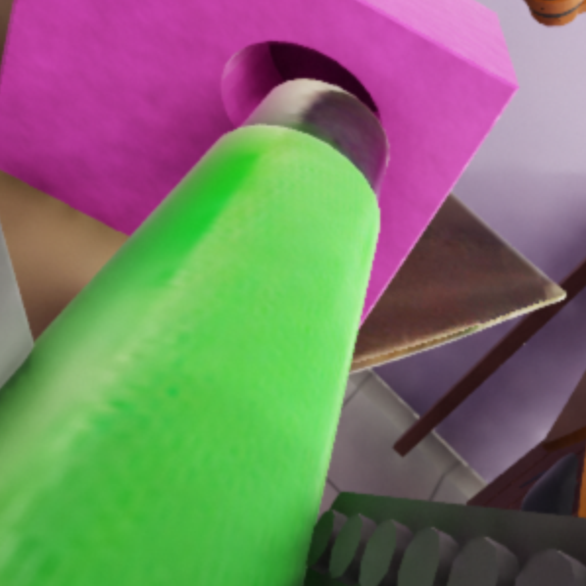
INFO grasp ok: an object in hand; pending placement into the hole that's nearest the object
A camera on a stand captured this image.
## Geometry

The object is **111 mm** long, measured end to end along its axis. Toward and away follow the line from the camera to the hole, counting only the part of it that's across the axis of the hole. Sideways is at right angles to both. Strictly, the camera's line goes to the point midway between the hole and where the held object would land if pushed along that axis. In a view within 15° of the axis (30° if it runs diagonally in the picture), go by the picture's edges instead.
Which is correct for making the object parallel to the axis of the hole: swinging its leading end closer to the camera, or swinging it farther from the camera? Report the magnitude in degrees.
1° closer
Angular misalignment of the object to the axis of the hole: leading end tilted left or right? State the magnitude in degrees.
1° right
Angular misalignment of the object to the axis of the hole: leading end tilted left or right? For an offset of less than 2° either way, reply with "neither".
neither
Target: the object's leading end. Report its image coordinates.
(330,126)
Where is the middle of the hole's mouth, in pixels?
(303,114)
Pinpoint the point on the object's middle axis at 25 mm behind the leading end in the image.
(286,213)
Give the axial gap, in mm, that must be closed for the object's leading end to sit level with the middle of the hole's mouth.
0.7 mm
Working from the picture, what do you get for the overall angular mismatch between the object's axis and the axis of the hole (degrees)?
1
